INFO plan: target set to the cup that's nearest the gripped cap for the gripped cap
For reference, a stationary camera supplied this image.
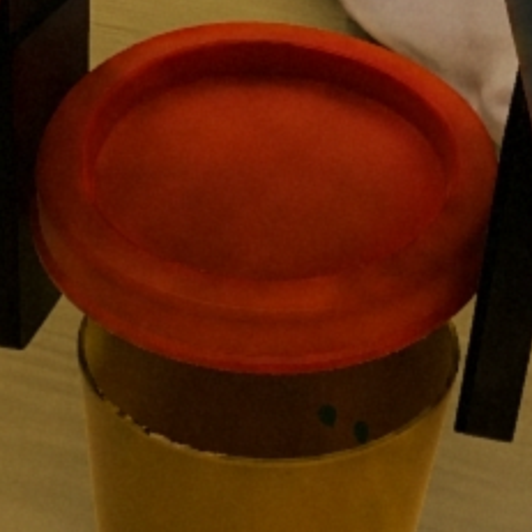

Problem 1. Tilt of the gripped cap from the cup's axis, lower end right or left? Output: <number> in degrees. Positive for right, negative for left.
1
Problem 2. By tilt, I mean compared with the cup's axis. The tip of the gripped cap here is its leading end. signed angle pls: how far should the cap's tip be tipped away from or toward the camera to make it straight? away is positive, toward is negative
-9°
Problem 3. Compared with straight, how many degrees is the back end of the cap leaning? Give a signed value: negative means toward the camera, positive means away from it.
-9°
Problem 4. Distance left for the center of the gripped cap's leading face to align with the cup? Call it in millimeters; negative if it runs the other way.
0
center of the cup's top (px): (270, 334)
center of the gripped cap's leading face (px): (272, 200)
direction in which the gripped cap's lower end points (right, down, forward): [-0.08, 0.76, 0.64]
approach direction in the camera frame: [-0.09, 0.86, 0.51]
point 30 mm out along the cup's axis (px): (274, 115)
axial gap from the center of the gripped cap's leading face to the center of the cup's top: 19 mm
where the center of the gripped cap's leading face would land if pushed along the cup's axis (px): (269, 336)
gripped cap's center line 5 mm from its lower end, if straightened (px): (272, 162)
